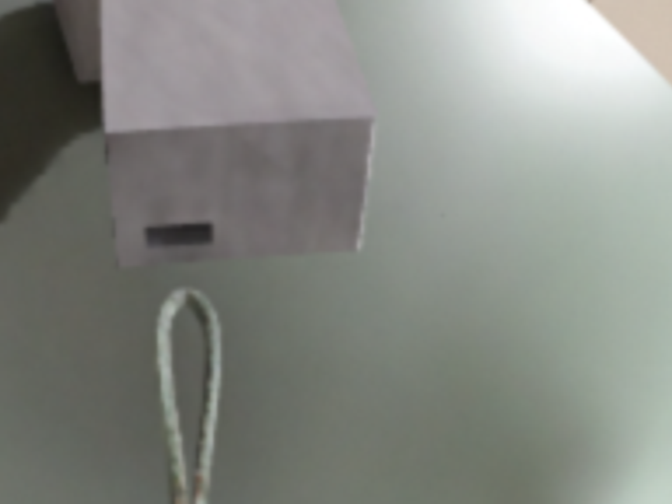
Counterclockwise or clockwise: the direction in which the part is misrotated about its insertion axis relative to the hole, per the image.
clockwise
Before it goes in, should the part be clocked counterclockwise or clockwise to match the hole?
counterclockwise
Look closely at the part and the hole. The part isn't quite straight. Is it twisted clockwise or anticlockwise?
clockwise
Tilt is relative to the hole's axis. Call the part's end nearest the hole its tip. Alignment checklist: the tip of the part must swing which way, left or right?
left
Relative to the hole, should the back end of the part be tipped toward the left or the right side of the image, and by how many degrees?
Toward the right side, 4 degrees
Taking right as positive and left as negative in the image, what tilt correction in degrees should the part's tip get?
-4°
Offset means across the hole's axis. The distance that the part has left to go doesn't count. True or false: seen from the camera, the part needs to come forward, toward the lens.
True
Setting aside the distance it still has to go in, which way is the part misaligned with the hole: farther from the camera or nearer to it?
Farther
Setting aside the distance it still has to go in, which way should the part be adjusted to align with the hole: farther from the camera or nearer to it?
Nearer
